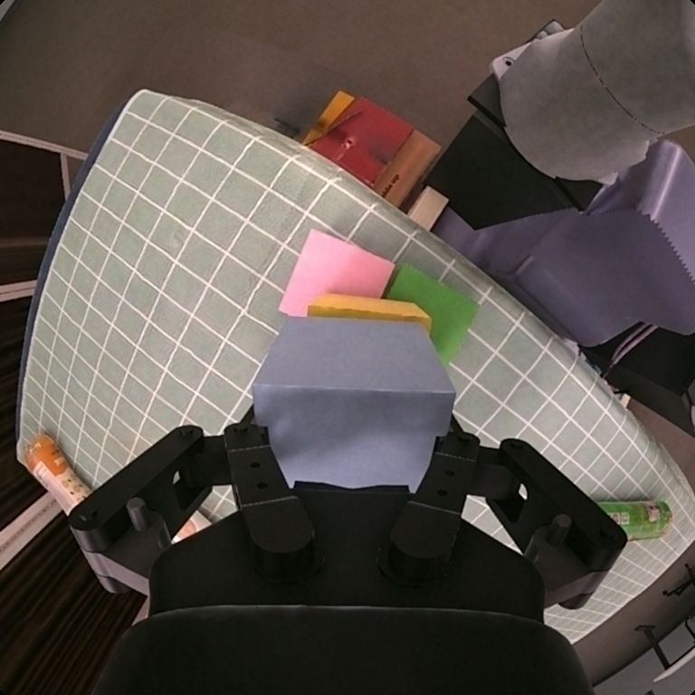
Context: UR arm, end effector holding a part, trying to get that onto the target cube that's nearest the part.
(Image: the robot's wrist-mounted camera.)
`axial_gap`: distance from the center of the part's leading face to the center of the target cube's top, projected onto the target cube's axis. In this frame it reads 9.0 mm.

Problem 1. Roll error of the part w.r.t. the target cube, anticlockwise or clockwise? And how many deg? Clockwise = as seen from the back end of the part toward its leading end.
3° anticlockwise
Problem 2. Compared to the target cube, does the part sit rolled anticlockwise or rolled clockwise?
anticlockwise
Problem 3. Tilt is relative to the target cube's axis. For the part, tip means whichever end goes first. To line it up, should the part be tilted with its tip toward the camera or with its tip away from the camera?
Tilt it 10° with its tip away from the camera.
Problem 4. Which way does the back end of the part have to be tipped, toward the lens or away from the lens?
Toward the lens
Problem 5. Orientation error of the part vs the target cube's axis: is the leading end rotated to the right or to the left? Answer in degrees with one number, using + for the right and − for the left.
-2
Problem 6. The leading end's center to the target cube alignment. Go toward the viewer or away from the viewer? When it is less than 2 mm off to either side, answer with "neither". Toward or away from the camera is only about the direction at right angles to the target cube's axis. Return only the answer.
neither
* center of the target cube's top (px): (363, 371)
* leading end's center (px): (353, 377)
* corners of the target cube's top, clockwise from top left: (306, 304), (432, 317), (413, 431), (299, 419)
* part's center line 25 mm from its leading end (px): (352, 402)
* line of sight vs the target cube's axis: 18°
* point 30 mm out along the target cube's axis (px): (362, 390)
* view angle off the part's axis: 29°
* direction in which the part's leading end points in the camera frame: [0.03, -0.41, 0.91]
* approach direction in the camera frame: [0.05, -0.24, 0.97]
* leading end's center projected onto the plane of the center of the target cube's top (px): (353, 372)
